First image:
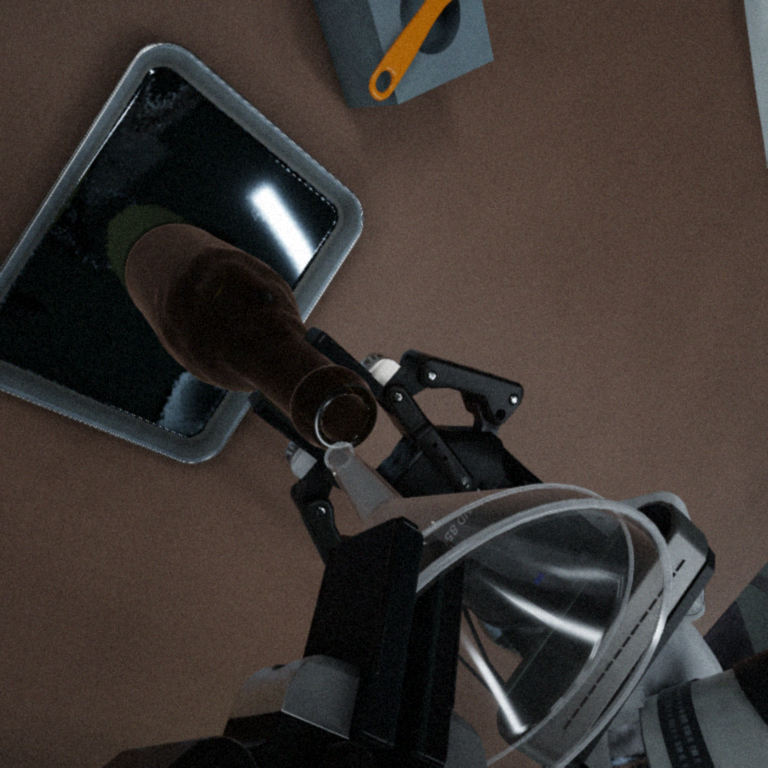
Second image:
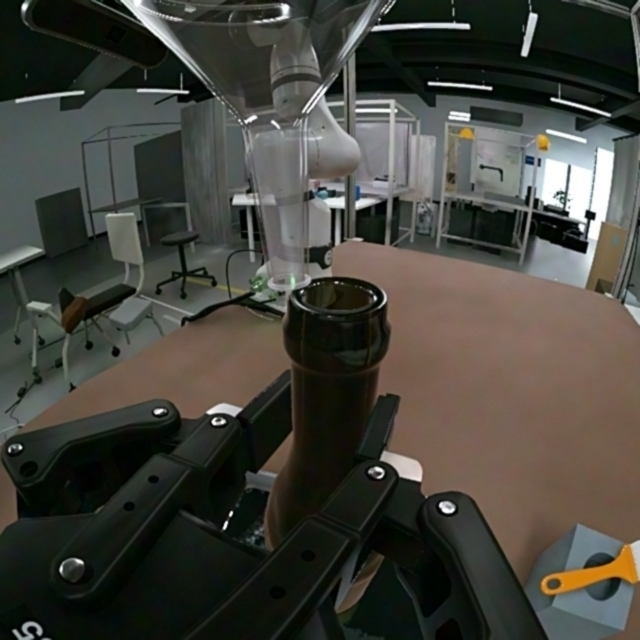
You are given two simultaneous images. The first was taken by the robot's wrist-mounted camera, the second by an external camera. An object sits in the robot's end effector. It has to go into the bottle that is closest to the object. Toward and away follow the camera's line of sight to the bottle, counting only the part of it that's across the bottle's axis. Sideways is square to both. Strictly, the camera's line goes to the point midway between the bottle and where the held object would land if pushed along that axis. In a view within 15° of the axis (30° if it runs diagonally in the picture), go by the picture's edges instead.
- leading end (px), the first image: [338, 455]
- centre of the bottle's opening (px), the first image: [345, 418]
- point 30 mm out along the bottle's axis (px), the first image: [384, 452]
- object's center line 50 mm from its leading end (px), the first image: [396, 531]
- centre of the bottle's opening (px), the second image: [337, 294]
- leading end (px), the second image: [289, 284]
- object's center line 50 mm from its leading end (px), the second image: [272, 102]
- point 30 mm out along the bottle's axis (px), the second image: [339, 188]
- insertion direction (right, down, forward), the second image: [0.00, 0.88, 0.48]
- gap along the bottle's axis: 4 mm
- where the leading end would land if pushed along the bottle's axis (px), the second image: [290, 295]
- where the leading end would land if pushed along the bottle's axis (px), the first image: [334, 450]

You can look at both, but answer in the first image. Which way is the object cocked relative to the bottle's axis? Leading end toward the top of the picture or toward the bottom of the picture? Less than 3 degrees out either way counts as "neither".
up

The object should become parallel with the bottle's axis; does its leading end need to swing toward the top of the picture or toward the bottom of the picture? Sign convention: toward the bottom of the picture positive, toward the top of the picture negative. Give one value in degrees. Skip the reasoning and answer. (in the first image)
4.4

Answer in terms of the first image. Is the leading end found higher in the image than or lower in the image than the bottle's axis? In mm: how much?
lower, 12 mm

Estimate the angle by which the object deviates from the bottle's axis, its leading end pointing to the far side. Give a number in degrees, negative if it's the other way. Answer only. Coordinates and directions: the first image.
0.8

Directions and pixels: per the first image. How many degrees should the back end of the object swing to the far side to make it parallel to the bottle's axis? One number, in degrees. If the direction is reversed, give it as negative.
0.8
